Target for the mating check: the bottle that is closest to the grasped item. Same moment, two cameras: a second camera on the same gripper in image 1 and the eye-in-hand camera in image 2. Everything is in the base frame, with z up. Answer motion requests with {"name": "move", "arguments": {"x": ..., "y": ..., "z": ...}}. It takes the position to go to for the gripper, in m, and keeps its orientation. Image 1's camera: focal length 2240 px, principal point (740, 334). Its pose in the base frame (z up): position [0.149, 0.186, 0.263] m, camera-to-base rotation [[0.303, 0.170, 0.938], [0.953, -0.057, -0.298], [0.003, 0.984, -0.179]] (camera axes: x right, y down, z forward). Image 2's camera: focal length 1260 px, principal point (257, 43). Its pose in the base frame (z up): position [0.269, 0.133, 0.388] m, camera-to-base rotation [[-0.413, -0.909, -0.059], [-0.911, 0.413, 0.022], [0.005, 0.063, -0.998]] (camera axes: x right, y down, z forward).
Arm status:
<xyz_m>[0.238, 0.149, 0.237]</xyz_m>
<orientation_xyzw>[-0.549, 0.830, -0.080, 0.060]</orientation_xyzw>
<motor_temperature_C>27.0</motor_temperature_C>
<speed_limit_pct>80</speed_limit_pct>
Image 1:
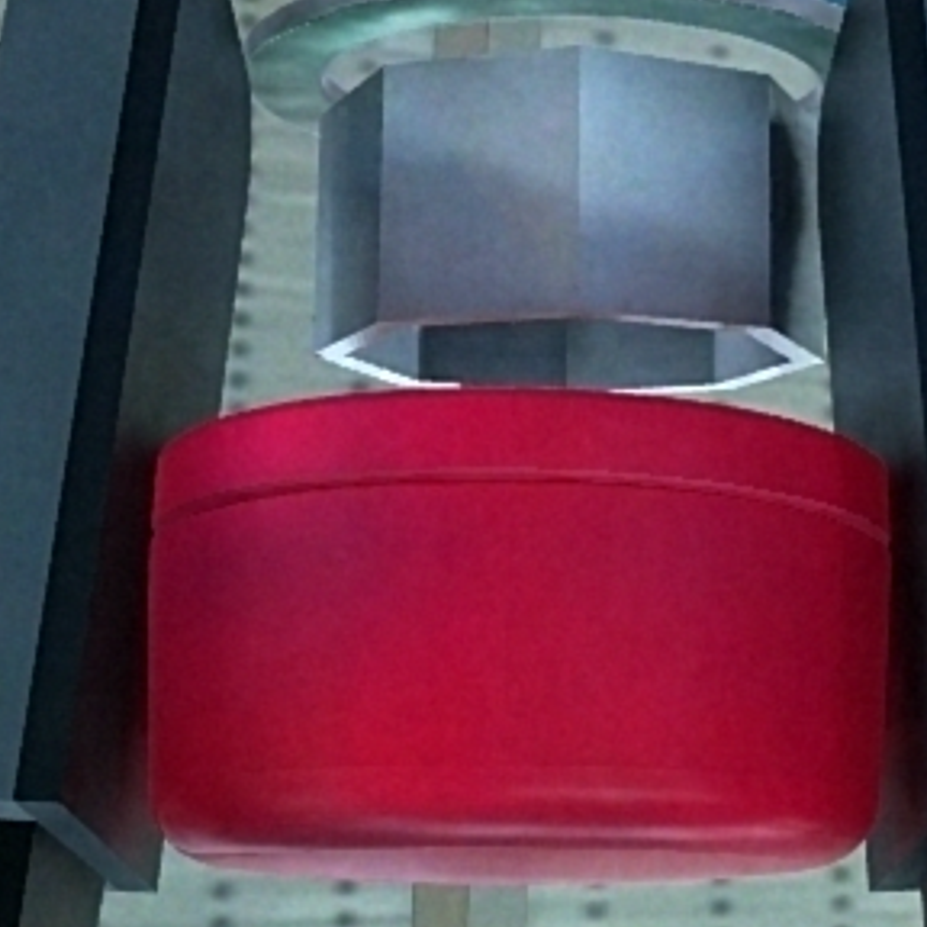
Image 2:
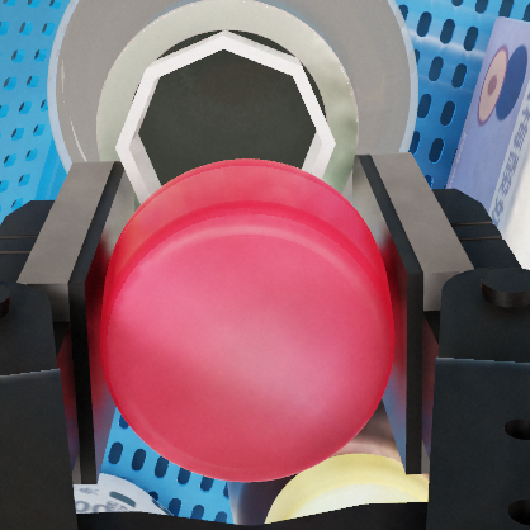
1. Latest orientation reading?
[-0.549, 0.830, -0.080, 0.060]
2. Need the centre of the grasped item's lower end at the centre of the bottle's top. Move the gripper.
{"name": "move", "arguments": {"x": 0.253, "y": 0.145, "z": 0.229}}
